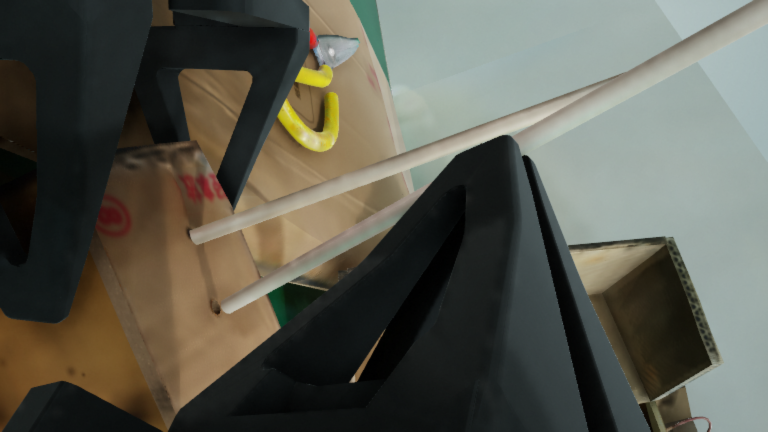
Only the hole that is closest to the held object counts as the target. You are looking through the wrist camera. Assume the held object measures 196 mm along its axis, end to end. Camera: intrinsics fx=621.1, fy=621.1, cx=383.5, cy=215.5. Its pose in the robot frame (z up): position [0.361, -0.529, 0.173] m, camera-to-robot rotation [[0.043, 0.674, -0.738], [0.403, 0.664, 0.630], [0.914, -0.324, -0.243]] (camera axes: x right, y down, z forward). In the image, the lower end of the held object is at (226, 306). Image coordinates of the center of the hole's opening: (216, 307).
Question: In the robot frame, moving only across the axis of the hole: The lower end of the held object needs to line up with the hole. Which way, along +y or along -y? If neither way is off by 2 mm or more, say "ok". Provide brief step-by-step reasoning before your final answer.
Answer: Move toward the bottom of the picture ≈ -0.8 mm, along [0.69, 0.72, 0.00]
Move to the far side ≈ 1.9 mm, along [-0.72, 0.69, 0.00]
y: -0.8 × 0.72 + 1.9 × 0.69 = 0.7 mm
Answer: ok

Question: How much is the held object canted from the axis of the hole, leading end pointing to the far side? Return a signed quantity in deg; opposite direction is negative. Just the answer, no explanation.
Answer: 21

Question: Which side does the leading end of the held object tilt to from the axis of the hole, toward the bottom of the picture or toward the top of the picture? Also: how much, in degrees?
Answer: down, 7°

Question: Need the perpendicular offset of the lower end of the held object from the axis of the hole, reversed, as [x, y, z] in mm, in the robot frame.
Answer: [-1.9, 0.8, 0.0]

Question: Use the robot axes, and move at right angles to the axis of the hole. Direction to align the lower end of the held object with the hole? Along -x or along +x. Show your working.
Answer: Move toward the bottom of the picture ≈ -0.8 mm, along [0.69, 0.72, 0.00]
Move to the far side ≈ 1.9 mm, along [-0.72, 0.69, 0.00]
x: -0.8 × 0.69 + 1.9 × -0.72 = -1.9 mm
Answer: -x

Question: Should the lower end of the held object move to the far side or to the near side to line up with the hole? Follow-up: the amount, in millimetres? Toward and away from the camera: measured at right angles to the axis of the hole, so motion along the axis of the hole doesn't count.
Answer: far side, 1.9 mm

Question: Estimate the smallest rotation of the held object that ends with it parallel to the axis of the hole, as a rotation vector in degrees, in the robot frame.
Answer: [-19, -10, 0]

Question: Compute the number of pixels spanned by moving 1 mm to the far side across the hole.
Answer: 1.8

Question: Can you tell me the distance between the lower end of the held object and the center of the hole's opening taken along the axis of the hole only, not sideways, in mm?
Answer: 4.3 mm

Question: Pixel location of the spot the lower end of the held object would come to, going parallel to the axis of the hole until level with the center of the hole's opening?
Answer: (213, 310)
